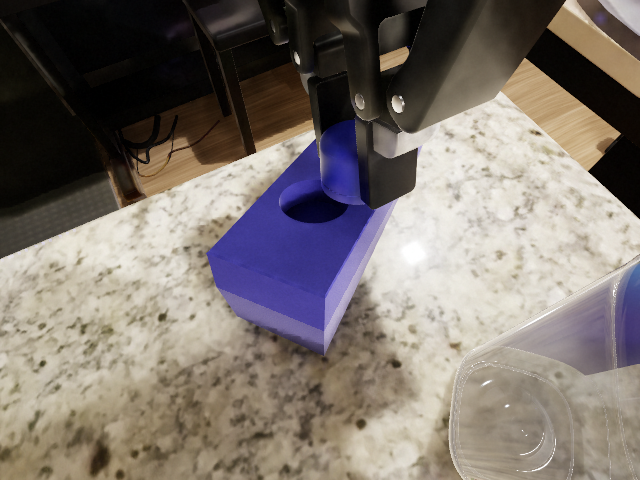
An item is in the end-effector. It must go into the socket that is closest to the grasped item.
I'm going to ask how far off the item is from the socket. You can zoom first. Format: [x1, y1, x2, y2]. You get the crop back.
[220, 90, 470, 340]
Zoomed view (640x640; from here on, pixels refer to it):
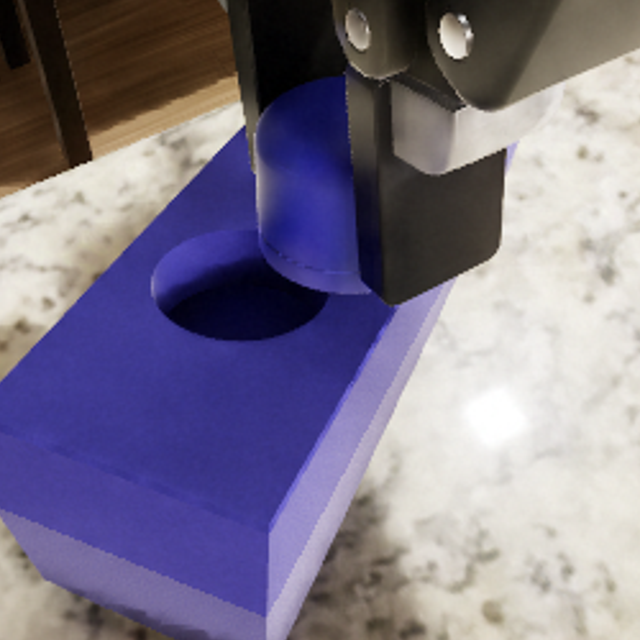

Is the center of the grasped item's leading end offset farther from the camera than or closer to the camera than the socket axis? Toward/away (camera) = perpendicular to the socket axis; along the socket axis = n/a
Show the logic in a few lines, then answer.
Leading end at (351, 236), socket at (240, 281)
Gap along the axis ≈ 12.6 mm
Pushed straight in, it lands at (345, 295)
Its miss has a component of 9.7 px closer to the camera
Scale that way ≈ 3.58 px/mm
Offset = 9.7 / 3.58 = 2.7 mm
Answer: Closer

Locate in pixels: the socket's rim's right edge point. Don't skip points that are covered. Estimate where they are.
(330, 285)

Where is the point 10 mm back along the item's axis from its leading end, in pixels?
(351, 184)

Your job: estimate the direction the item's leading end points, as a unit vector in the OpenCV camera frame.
[0.06, 0.71, 0.70]

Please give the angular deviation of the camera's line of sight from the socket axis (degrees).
52
